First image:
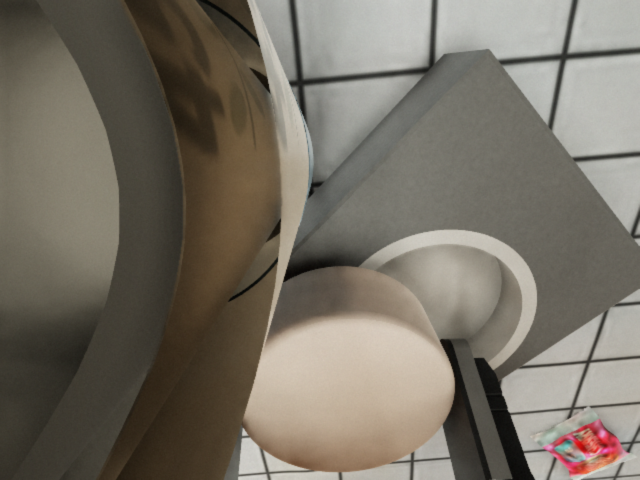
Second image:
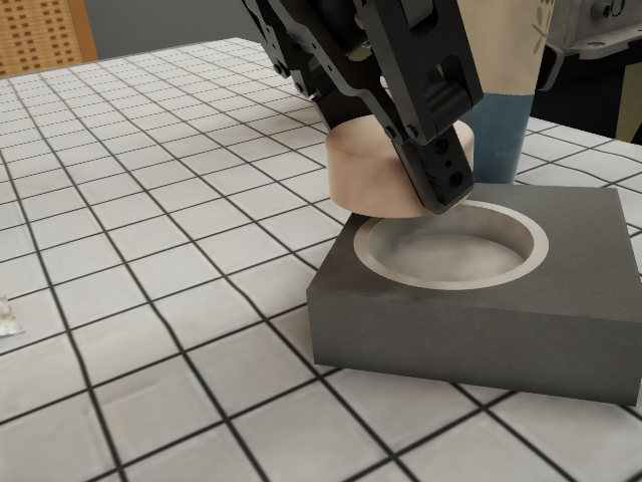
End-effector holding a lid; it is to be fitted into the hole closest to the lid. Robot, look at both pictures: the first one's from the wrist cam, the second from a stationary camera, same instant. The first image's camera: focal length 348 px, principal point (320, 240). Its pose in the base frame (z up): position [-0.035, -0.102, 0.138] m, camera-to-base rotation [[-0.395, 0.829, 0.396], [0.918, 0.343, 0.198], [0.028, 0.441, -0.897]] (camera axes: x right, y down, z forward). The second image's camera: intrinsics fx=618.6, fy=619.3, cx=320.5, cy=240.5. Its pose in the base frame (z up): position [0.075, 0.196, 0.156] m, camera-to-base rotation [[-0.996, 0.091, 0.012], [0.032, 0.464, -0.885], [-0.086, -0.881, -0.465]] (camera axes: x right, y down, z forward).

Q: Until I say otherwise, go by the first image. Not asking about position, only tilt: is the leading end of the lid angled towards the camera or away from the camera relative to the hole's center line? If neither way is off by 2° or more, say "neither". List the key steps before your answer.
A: Leading end at (338, 344)
20 mm back along its center line: (343, 390)
If it were straight, that would be at (343, 391)
The difference has a component of 0.4 px towards the camera
At about 2.4 px/mm, that's 0.4 / 2.4 = 0.2 mm
Its rear end leans asin(0.2 / 20) = 1° that way, so its leading end points away from the camera
So: neither
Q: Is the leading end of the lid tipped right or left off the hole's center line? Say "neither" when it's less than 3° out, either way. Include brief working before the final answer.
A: Leading end at (338, 344)
20 mm back along its center line: (343, 390)
If it were straight, that would be at (343, 391)
The difference has a component of 0.4 px right
At about 3.3 px/mm, that's 0.4 / 3.3 = 0.1 mm
Its rear end leans asin(0.1 / 20) = 0° that way
So: neither
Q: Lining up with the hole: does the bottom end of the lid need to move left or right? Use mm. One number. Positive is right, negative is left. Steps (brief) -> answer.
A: Leading end at (338, 344), hole at (432, 322)
Gap along the axis ≈ 9.9 mm
Pushed straight in, it lands at (336, 325)
Its miss has a component of 93.3 px left
Scale that way ≈ 2.66 px/mm
Offset = 93.3 / 2.66 = 35.1 mm
So: 35.1
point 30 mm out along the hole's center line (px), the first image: (464, 387)
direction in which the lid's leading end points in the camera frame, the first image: [-0.03, -0.43, 0.90]
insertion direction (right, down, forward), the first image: [-0.03, -0.44, 0.90]
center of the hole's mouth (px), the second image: (448, 238)
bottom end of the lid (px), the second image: (399, 187)
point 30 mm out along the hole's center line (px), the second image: (448, 169)
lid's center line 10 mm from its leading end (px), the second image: (398, 166)
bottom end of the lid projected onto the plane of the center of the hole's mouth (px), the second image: (399, 207)
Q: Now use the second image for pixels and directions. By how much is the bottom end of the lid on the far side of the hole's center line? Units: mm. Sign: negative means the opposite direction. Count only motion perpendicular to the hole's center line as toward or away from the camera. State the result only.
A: 30.3
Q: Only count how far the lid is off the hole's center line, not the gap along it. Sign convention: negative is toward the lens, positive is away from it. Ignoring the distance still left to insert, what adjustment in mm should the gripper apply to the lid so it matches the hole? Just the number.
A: -30.3
